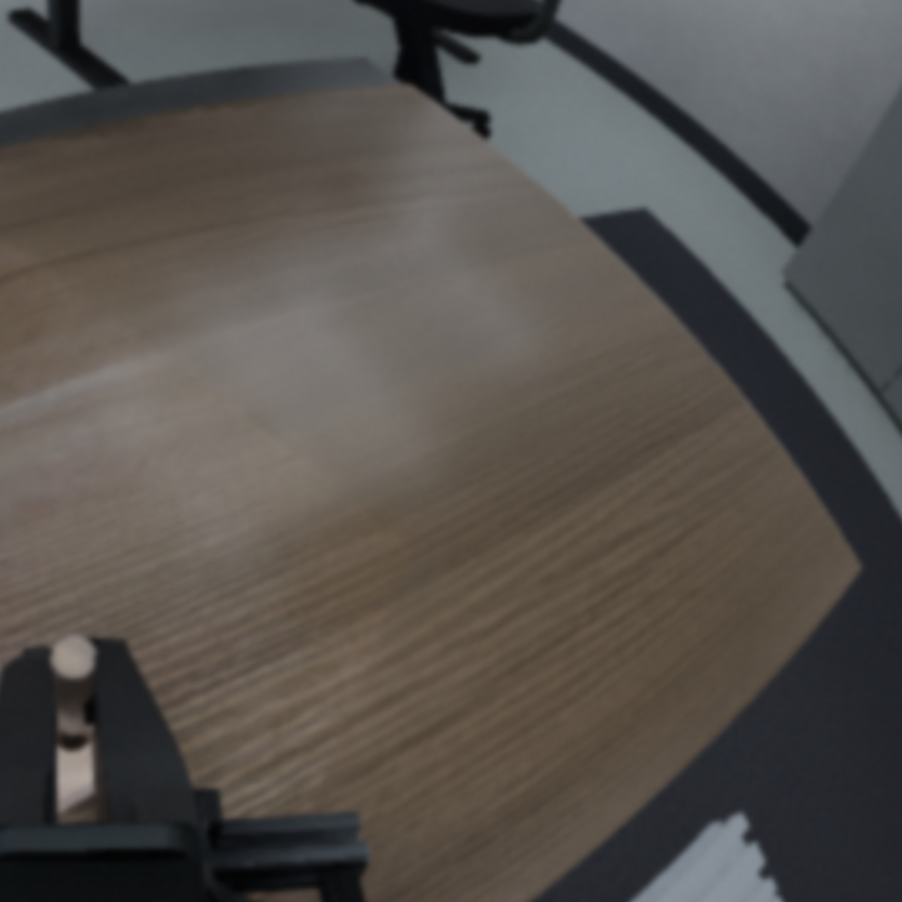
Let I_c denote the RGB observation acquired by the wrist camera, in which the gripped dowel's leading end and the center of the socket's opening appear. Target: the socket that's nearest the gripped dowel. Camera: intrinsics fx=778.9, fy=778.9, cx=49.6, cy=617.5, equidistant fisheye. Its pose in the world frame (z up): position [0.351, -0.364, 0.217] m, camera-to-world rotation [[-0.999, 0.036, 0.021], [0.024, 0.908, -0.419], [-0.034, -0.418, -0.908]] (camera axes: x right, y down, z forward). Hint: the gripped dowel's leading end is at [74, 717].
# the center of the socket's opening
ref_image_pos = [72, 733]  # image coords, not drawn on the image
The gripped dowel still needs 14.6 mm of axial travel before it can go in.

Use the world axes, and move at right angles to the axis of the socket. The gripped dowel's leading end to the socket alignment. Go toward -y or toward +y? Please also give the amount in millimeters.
0 mm
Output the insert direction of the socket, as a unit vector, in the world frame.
[0.00, 0.00, -1.00]
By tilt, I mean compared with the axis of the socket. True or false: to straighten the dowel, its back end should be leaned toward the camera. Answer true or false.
false
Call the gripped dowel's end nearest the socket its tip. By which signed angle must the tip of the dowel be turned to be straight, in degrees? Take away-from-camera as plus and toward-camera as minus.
-3.4°
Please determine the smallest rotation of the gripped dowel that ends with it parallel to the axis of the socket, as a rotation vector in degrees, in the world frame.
[3, 0, 0]
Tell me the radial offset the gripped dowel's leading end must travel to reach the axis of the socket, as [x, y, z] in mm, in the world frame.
[0.4, -0.3, 0.0]
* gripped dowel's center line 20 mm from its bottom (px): [73, 696]
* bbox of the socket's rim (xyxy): [54, 715, 91, 750]
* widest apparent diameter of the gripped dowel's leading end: 36 px
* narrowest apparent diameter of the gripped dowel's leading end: 34 px
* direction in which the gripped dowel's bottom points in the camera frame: [0.04, 0.36, 0.93]
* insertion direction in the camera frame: [0.03, 0.42, 0.91]
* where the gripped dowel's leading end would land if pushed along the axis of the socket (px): [74, 733]
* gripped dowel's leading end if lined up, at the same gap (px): [72, 716]
